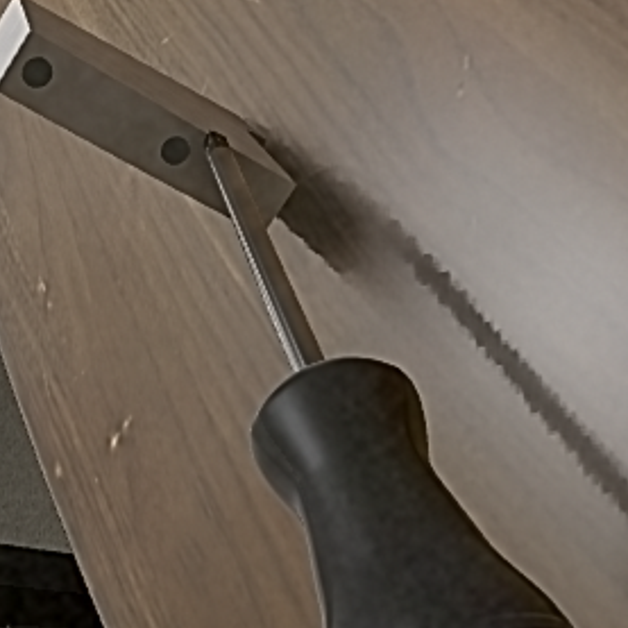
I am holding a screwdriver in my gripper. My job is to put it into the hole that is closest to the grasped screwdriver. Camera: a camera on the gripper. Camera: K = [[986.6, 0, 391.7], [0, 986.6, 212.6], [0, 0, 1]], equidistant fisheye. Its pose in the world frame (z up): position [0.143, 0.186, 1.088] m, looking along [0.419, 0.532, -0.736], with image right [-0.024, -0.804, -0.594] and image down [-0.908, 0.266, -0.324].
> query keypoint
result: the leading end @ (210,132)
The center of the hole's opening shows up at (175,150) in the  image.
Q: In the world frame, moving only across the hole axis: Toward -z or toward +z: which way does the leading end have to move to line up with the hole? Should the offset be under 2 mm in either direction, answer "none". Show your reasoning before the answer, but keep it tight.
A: Move to the right ≈ -9.3 mm, along [0.29, -0.58, -0.76]
Move toward the bottom of the picture ≈ 3.4 mm, along [-0.65, 0.46, -0.60]
z: -9.3 × -0.76 + 3.4 × -0.6 = 5.0 mm
So: +z
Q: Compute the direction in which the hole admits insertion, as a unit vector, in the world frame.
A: [0.70, 0.67, -0.24]
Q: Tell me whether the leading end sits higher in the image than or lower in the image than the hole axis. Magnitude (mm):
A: 3.4 mm higher
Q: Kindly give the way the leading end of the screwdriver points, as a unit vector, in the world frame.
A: [0.79, 0.56, -0.23]
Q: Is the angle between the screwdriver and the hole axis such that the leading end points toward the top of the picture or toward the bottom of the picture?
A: Up
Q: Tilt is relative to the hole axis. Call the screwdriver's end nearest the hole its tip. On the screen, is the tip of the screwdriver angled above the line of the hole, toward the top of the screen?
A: Yes
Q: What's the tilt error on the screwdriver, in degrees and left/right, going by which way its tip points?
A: 5° right
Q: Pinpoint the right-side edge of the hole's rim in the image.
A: (189,148)
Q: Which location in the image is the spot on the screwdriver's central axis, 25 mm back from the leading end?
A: (229,179)
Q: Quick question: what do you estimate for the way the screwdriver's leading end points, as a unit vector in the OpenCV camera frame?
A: [-0.33, -0.50, 0.80]
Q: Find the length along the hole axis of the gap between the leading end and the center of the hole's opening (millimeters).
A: 0.4
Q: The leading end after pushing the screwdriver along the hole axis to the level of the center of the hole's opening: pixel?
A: (210,132)
